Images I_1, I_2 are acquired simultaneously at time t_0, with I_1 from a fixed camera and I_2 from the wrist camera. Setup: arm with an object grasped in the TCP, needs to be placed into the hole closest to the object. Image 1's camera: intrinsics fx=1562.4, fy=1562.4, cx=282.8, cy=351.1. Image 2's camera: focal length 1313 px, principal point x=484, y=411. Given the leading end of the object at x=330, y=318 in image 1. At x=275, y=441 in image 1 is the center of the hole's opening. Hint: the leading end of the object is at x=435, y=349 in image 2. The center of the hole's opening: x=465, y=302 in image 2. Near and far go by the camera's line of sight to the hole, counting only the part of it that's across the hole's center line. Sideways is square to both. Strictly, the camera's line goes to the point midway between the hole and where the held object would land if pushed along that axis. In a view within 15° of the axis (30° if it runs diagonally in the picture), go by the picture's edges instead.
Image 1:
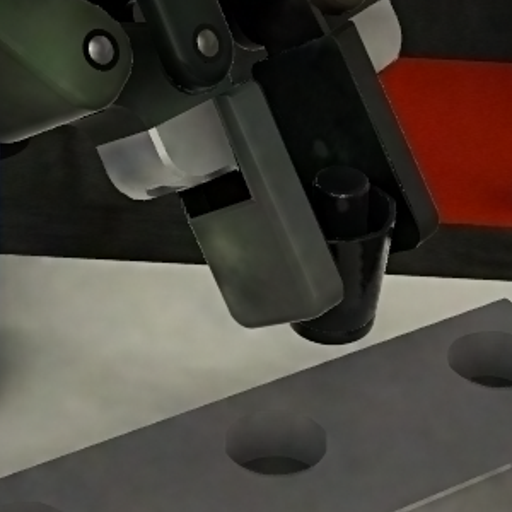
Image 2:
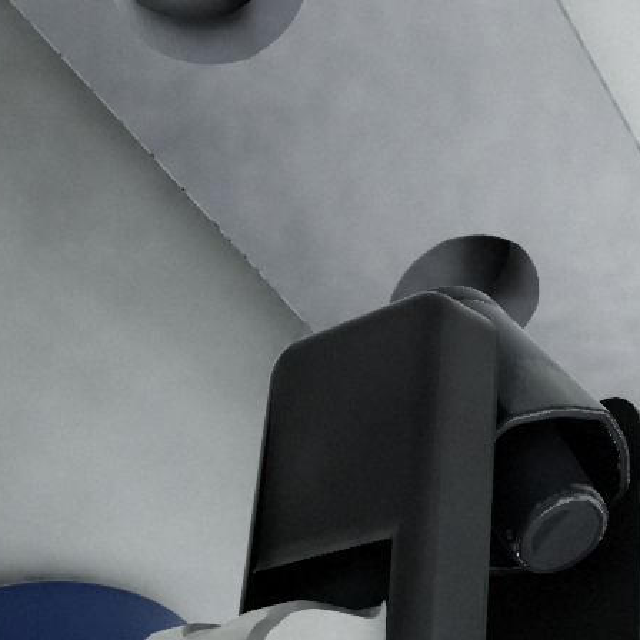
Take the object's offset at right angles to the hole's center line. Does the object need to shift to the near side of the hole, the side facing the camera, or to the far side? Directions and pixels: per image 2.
far
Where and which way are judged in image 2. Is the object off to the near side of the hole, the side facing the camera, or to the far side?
near
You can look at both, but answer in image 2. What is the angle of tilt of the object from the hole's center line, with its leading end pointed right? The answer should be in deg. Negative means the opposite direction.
-5
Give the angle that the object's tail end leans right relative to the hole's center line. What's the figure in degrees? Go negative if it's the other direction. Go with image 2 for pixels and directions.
5
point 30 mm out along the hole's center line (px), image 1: x=278, y=294
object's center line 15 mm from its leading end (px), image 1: x=336, y=246
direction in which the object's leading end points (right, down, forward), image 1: [-0.04, 0.76, 0.64]
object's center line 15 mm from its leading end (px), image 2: x=497, y=441
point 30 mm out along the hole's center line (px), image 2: x=558, y=473
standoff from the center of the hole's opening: 19.2 mm
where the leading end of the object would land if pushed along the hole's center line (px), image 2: x=385, y=246
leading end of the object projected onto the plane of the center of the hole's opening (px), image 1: x=327, y=408
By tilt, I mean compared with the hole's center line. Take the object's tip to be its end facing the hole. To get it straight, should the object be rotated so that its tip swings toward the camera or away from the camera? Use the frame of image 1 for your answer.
Toward the camera
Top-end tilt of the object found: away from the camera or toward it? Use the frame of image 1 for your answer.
The top end is tilted 5° toward the camera.
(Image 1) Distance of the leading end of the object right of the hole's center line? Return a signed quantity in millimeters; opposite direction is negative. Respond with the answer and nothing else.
8.7
